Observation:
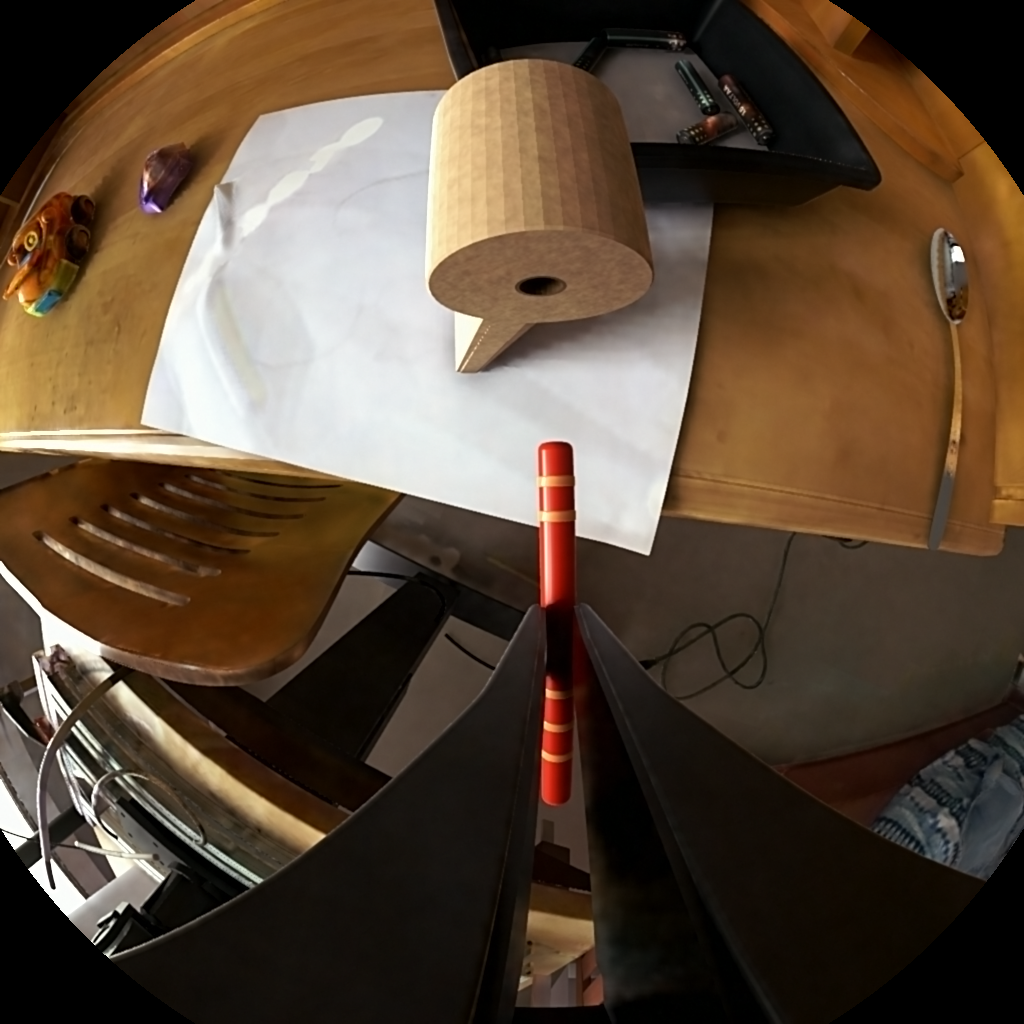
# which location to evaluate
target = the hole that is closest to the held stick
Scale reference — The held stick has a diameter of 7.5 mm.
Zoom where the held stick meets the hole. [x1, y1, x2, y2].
[290, 130, 780, 620]
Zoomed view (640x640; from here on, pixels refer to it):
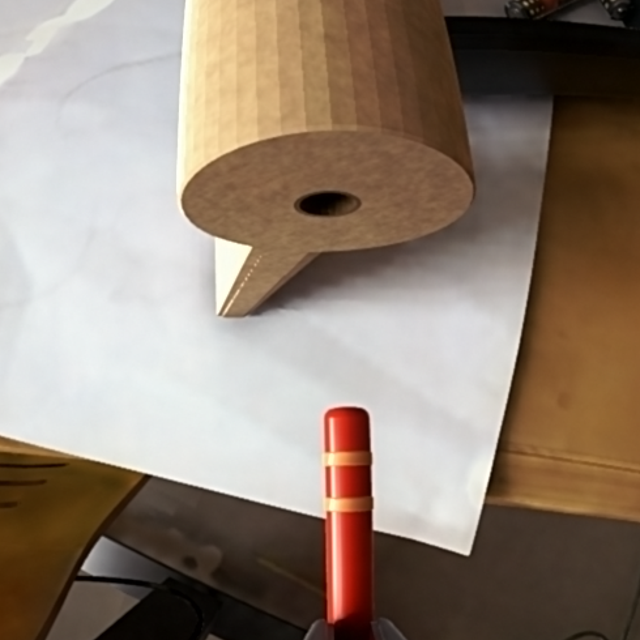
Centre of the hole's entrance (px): (327, 204)
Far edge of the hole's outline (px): (328, 215)
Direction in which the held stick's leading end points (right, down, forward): [-0.03, -1.00, -0.04]
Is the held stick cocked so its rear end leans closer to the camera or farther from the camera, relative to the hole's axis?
Closer
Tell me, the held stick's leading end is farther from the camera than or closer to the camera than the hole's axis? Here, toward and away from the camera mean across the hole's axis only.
Farther
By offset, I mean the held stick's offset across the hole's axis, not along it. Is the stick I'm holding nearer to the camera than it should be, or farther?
It's farther than it should be.
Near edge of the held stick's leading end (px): (346, 405)
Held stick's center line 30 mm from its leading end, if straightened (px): (350, 597)
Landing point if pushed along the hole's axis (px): (336, 210)
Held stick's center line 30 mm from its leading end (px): (350, 601)
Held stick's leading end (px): (346, 408)
